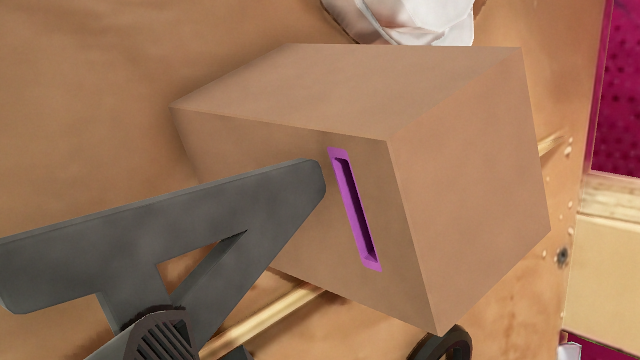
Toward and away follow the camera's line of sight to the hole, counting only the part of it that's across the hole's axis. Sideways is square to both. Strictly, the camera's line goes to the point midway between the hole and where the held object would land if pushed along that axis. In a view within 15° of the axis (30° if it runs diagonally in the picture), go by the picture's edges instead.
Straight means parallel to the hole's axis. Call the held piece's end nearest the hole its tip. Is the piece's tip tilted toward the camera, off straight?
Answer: No.
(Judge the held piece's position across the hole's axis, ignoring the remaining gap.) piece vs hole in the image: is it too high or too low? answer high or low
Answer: high
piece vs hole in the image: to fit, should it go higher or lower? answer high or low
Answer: low
